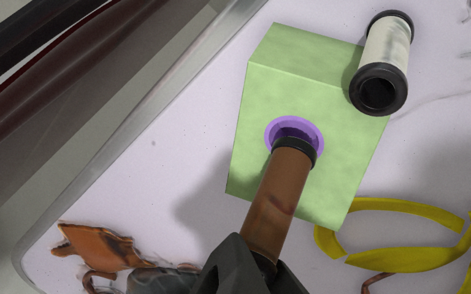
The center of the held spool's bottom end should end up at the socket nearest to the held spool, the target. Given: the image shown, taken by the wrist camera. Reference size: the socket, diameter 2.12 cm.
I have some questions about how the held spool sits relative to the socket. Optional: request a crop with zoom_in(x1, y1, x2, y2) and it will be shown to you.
zoom_in(180, 40, 390, 250)
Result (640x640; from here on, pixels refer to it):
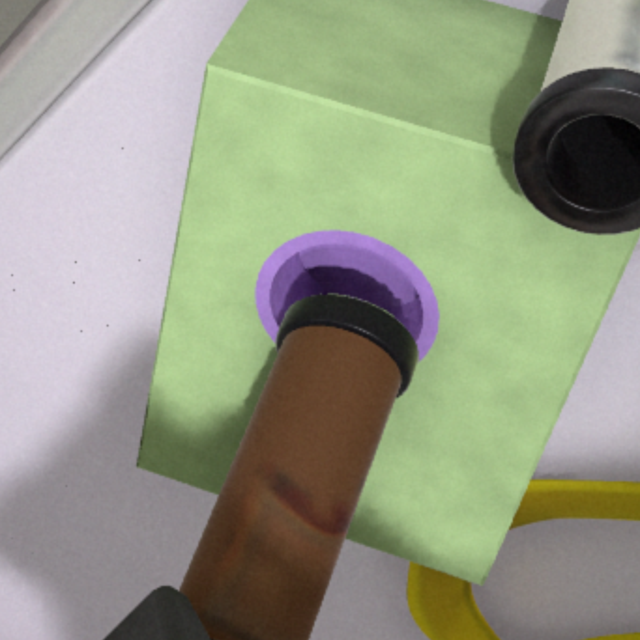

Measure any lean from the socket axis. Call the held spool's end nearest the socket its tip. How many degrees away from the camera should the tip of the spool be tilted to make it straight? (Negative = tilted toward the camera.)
16.9°

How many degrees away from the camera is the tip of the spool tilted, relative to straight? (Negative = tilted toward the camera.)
-16.9°

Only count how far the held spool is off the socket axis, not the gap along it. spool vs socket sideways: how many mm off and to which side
2.1 mm, right

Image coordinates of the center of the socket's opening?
(345, 308)

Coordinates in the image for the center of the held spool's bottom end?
(351, 336)

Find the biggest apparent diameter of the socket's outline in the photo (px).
157 px

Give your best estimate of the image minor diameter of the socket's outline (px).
122 px

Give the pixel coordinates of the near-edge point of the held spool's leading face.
(366, 298)

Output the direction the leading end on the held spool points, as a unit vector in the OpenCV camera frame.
[0.37, -0.77, 0.52]

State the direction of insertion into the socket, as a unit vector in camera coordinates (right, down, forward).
[0.32, -0.59, 0.74]

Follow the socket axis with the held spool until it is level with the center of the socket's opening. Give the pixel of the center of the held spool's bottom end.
(360, 313)

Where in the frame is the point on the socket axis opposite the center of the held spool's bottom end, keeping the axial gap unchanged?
(336, 331)

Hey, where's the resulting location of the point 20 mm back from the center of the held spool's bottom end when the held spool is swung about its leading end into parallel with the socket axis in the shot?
(315, 433)
